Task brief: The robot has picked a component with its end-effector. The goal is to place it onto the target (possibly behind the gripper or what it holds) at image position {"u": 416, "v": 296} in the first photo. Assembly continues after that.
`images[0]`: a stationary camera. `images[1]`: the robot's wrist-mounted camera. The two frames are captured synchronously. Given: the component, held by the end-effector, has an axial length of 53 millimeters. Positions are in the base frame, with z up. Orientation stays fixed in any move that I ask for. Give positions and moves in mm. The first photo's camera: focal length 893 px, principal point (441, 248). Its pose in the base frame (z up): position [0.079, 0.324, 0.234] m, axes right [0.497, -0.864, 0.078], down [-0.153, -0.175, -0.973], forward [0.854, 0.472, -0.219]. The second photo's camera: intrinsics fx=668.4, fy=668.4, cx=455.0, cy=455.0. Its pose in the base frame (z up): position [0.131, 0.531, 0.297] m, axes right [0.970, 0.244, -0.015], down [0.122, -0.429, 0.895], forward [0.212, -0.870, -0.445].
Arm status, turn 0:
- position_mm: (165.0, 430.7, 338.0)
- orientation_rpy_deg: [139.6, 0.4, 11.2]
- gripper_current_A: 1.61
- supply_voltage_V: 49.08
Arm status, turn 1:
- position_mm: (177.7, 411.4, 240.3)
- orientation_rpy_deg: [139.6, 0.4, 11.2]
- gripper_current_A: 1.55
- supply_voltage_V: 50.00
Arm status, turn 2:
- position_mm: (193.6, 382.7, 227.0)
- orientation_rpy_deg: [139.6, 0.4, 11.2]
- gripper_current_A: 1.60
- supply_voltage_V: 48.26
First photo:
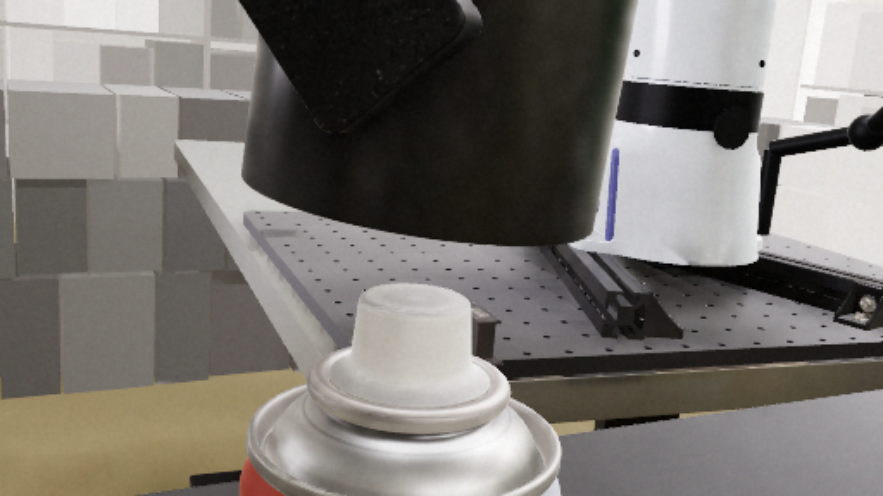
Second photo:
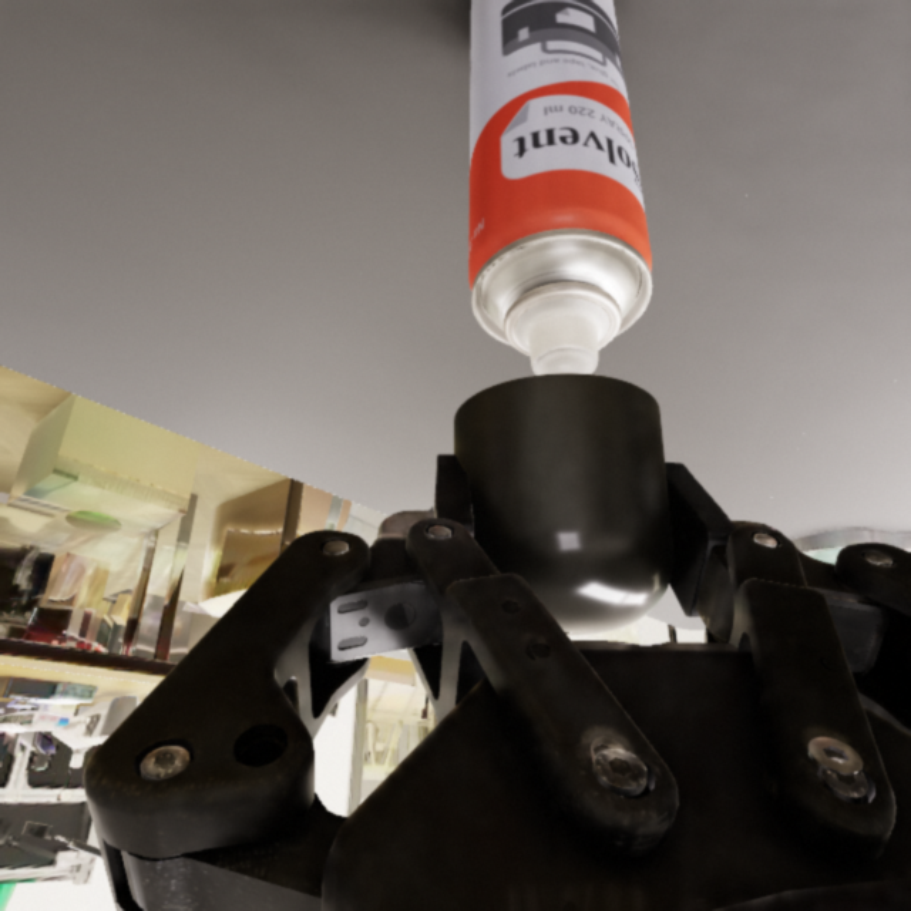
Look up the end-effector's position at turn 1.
(177.7, 411.4, 240.3)
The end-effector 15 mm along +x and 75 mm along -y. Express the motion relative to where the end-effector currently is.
(15.0, -75.0, 0.0)
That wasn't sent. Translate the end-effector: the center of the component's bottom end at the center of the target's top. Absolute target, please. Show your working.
Now at (193.6, 382.7, 227.0)
Move by (3.3, 1.2, -16.3)
x: 193.6 + 3.3 = 196.9
y: 382.7 + 1.2 = 383.9
z: 227.0 - 16.3 = 210.7
Final answer: (196.9, 383.9, 210.7)
